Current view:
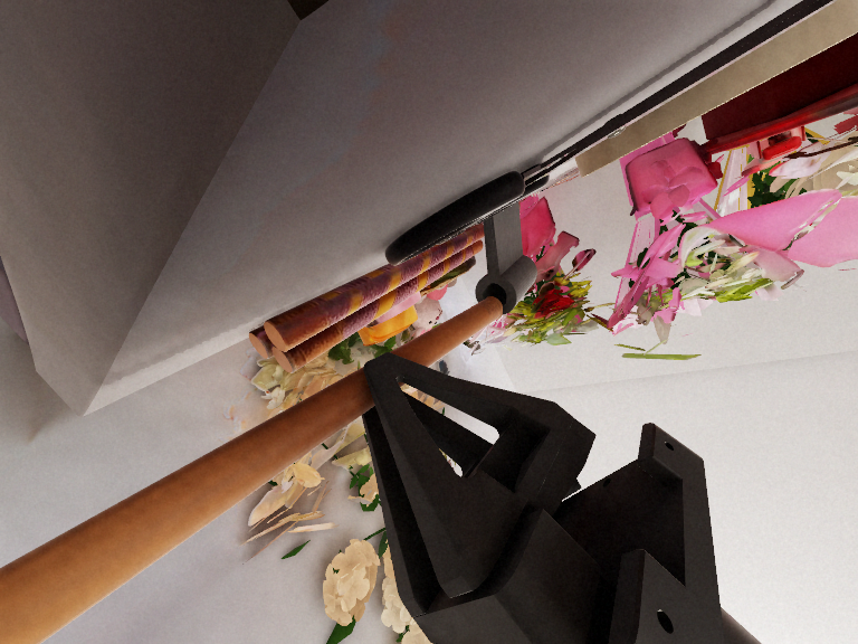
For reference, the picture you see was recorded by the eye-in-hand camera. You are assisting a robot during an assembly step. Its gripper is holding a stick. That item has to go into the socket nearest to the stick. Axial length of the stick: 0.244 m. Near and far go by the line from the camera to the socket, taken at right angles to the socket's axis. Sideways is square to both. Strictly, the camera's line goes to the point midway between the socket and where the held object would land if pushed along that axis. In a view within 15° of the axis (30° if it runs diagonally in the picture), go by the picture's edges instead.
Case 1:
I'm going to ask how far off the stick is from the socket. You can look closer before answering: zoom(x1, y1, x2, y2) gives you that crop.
zoom(430, 270, 550, 390)
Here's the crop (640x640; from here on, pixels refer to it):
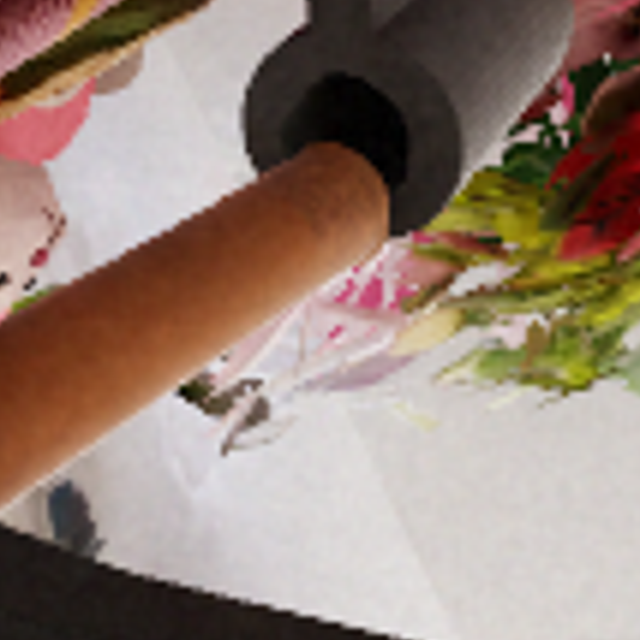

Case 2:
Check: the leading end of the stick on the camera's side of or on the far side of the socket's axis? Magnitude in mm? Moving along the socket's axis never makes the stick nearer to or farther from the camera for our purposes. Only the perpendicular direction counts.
far side, 4.2 mm

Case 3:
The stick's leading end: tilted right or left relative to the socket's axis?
right

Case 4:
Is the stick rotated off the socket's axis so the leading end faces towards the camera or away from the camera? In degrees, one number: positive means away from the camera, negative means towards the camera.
+4

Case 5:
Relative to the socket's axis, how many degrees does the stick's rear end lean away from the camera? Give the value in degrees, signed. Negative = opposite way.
-4
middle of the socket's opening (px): x=346, y=139
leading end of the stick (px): x=334, y=204
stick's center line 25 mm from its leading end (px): x=250, y=256
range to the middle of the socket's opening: 21.9 cm
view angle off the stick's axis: 31°
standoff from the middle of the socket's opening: 8.7 mm
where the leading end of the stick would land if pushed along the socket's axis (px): x=357, y=180
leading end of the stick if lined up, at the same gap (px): x=323, y=162
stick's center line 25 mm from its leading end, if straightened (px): x=262, y=282
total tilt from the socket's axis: 9°
